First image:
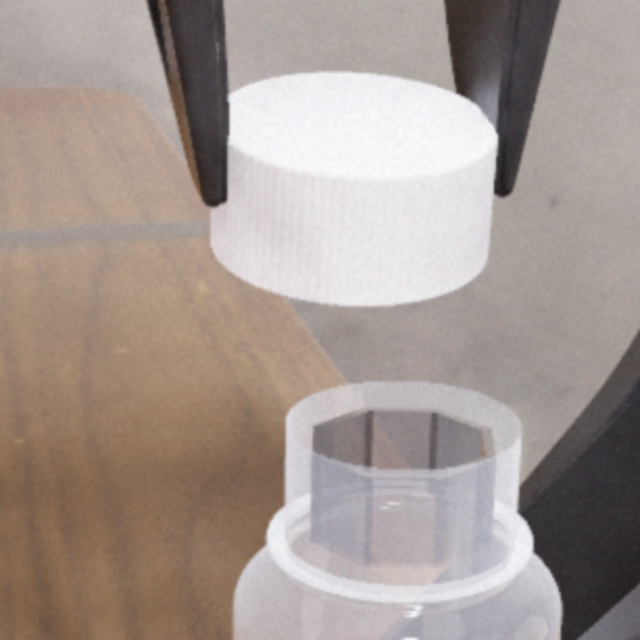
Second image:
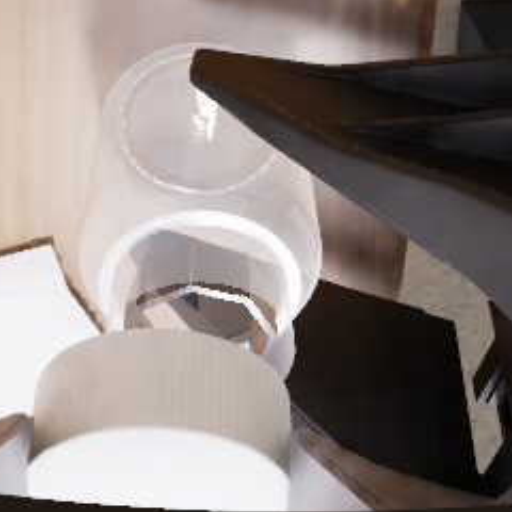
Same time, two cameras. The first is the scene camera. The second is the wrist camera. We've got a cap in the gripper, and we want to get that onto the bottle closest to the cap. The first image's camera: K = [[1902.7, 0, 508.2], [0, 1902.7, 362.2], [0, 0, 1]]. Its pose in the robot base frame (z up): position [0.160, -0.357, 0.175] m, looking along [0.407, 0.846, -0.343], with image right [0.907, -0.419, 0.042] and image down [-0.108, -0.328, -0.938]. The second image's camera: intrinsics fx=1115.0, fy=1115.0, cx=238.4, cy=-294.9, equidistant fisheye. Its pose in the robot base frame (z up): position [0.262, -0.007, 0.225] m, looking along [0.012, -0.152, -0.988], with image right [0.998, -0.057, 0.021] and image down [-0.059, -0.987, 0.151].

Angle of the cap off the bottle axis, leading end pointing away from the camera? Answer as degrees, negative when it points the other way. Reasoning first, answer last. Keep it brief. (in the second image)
Leading end at [162, 405]
10 mm back along its center line: [159, 458]
If it were straight, that would be at [159, 452]
The difference has a component of 6.6 px away from the camera
At about 4.53 px/mm, that's 6.6 / 4.53 = 1.5 mm
Its tail end leans asin(1.5 / 10) = 9° that way, so its leading end points towards the camera
Final answer: -9
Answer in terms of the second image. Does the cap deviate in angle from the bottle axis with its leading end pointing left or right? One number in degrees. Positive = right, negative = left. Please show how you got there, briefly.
Leading end at [162, 405]
10 mm back along its center line: [159, 458]
If it were straight, that would be at [159, 452]
The difference has a component of 0.1 px left
At about 7.22 px/mm, that's 0.1 / 7.22 = 0.0 mm
Its tail end leans asin(0.0 / 10) = 0° that way
Final answer: 0
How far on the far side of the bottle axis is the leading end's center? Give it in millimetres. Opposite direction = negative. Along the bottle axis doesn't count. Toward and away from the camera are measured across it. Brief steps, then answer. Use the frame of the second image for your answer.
The second image: leading end at [162, 405], bottle at [198, 342]
The first image: leading end at [350, 244], bottle at [402, 440]
Let g be the gap along the axis, d the offset away from the second image's camera, and s the offset to the right in the second image
s ≈ -5.4 mm
In the second image it looks 9.8 mm out along the axis: 0.66 g + 0.75 d + 0.02 s = 9.8
In the first image it looks 26.0 mm out along the axis: 0.92 g - 0.37 d + 0.11 s = 26.0
Solving: g = 25.3 mm, d = -9.0 mm
Final answer: -9.0
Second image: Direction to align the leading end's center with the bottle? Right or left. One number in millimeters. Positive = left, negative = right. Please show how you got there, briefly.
Leading end at [162, 405], bottle at [198, 342]
Gap along the axis ≈ 25.2 mm
Pushed straight on, it lands at [167, 302]
Its miss has a component of 32.4 px left
Scale that way ≈ 6.03 px/mm
Offset = 32.4 / 6.03 = 5.4 mm
Final answer: -5.4
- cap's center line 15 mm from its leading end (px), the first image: [355, 140]
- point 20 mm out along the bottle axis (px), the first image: [406, 300]
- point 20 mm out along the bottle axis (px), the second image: [197, 423]
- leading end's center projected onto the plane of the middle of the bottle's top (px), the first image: [347, 419]
